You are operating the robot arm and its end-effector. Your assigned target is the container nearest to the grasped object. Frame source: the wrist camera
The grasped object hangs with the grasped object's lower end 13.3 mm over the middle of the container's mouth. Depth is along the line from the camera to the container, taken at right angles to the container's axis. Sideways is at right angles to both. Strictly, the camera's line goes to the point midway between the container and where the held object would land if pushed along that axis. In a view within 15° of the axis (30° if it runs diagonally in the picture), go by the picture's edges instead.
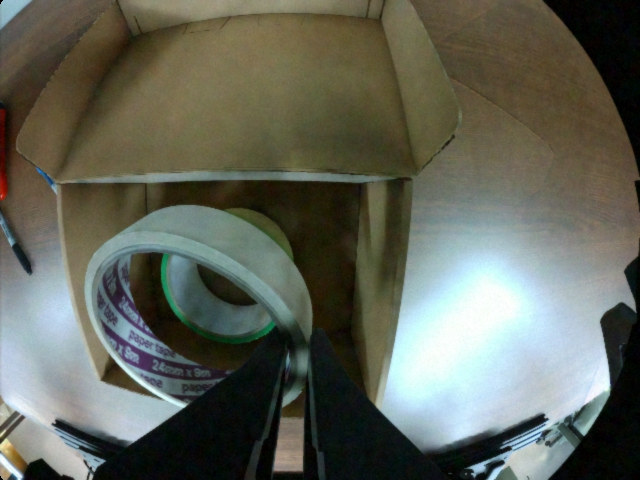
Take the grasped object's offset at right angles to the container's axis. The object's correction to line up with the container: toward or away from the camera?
Away

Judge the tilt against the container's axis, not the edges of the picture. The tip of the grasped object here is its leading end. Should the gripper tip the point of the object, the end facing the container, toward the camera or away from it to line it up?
Away from it
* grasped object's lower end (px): [205, 309]
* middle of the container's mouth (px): [199, 314]
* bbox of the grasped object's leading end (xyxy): [118, 204, 312, 378]
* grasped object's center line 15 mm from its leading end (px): [192, 333]
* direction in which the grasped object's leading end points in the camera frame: [0.00, -0.39, 0.92]
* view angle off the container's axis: 35°
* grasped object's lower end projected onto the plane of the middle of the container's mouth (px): [214, 297]
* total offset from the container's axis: 13.2 mm
